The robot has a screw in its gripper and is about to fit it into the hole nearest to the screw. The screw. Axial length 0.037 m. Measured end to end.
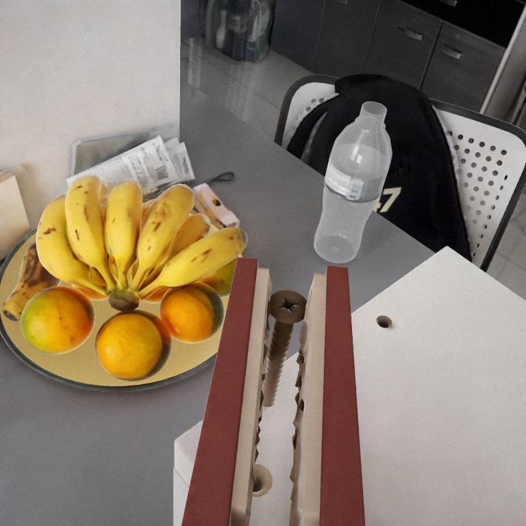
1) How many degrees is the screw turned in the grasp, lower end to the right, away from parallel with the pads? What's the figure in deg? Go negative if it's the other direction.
-4
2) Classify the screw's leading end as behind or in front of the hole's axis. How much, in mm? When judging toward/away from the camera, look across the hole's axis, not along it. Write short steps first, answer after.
Lower end at (264, 411), hole at (255, 480)
Gap along the axis ≈ 14.8 mm
Pushed straight in, it lands at (257, 442)
Its miss has a component of 36.6 px away from the viewer
Scale that way ≈ 4.09 px/mm
Offset = 36.6 / 4.09 = 8.9 mm
Answer: 8.9 mm behind
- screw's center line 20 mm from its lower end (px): (276, 359)
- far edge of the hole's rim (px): (259, 466)
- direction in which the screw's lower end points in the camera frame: [-0.11, 0.69, 0.72]
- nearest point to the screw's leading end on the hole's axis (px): (263, 450)
